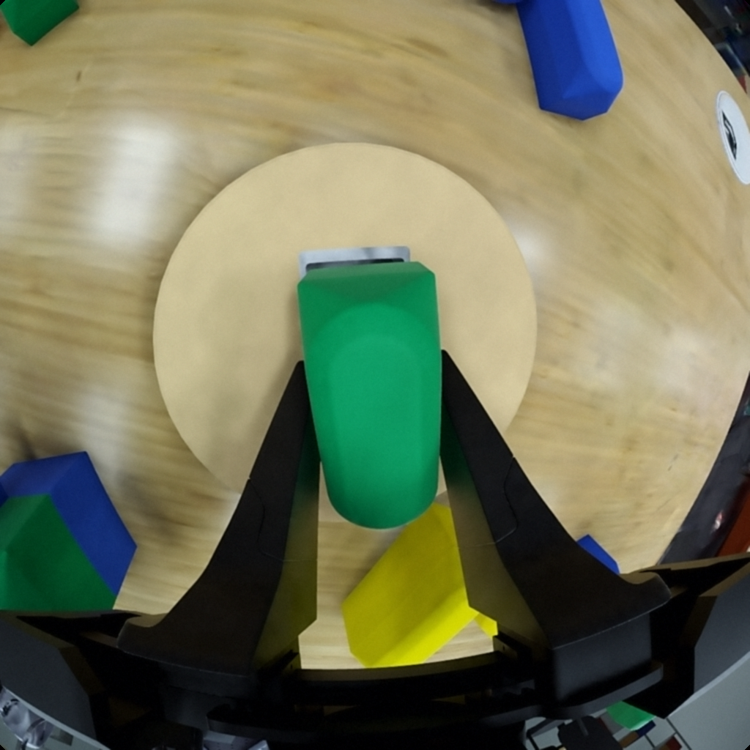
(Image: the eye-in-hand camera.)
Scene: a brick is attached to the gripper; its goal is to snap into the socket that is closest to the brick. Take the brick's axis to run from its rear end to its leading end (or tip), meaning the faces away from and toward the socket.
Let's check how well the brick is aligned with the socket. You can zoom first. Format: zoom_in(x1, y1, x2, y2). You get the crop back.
zoom_in(170, 180, 580, 590)
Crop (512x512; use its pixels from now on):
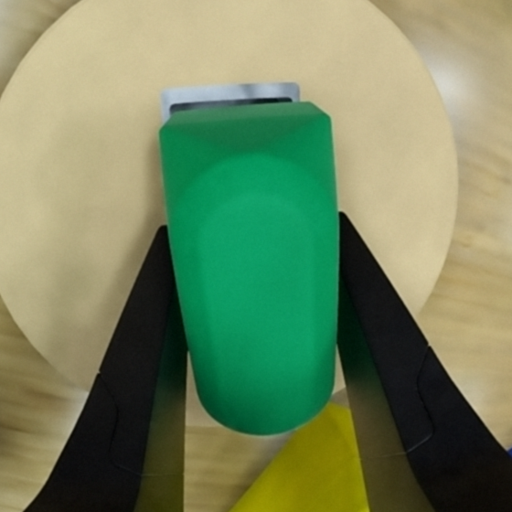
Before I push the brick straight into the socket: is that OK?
Not yet. Swing the brick's rear end 9 degrees right and 7 degrees toward the top of the picture, pivoting on its leading end. Twist it 2 degrees clockwise, as seen from its rear end. Then push it straight in.
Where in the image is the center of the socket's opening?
[238, 218]
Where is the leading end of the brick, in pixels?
[252, 238]
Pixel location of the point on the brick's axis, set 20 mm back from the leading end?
[256, 278]
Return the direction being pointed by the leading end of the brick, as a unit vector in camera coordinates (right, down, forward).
[-0.05, -0.42, 0.91]
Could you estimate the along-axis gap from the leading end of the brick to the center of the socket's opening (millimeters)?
18
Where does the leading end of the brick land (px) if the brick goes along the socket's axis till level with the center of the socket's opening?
[239, 219]
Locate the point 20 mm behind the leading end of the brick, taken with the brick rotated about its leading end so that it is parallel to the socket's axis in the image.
[273, 266]
